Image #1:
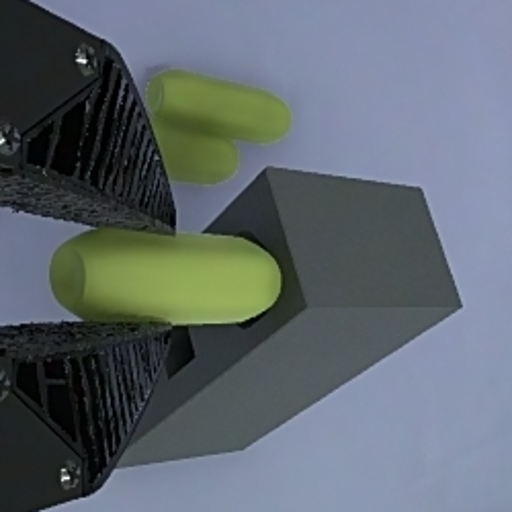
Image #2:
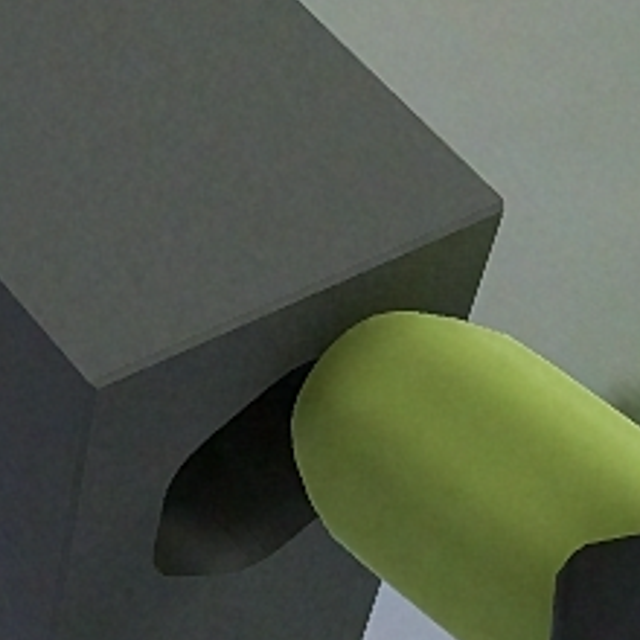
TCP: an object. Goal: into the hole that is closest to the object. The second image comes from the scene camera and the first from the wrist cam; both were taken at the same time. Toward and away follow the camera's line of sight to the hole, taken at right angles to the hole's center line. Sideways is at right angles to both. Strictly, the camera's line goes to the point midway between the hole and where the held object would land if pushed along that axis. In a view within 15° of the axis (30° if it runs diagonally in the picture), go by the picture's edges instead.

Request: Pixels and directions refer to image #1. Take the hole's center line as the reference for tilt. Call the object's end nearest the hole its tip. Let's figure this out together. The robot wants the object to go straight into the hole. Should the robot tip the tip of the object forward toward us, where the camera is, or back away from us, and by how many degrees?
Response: Forward toward us, 9.2 degrees.
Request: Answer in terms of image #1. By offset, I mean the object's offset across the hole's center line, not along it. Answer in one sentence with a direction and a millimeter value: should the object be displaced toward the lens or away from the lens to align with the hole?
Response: It should be displaced 10 mm away from the lens.
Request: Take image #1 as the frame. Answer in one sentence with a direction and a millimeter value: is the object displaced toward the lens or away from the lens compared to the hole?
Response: It is displaced 10 mm toward the lens.
